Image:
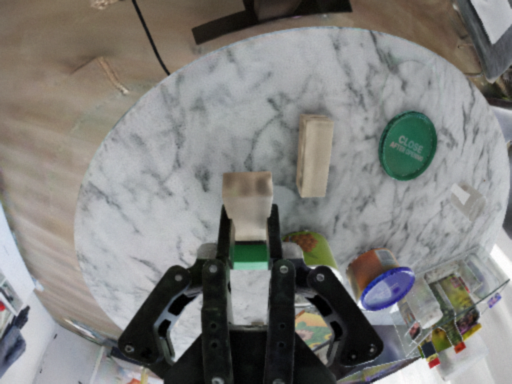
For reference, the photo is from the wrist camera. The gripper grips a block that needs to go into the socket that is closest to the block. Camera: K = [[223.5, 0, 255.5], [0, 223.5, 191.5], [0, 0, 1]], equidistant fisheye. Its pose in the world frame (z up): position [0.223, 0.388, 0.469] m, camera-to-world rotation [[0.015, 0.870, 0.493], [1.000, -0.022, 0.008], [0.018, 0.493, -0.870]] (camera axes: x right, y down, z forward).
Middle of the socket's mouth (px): x=247, y=232
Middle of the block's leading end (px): x=250, y=232
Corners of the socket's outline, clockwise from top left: x=230, y=222, x=264, y=221, x=265, y=242, x=230, y=243
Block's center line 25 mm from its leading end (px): x=249, y=220
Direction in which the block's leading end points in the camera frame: [0.00, 0.48, 0.88]
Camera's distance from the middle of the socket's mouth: 18.0 cm
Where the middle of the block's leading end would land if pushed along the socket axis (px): x=250, y=232
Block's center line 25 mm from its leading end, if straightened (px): x=249, y=222
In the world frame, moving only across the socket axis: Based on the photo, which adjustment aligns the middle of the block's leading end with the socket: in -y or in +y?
-y
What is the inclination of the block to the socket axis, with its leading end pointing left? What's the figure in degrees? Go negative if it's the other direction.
0.3
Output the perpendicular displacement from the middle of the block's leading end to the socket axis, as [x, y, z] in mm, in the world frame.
[0.0, -2.3, 0.0]
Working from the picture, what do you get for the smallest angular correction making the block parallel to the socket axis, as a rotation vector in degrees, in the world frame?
[0, 3, 0]
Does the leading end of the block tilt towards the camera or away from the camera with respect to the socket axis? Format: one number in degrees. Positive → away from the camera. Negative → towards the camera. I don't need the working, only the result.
-2.7
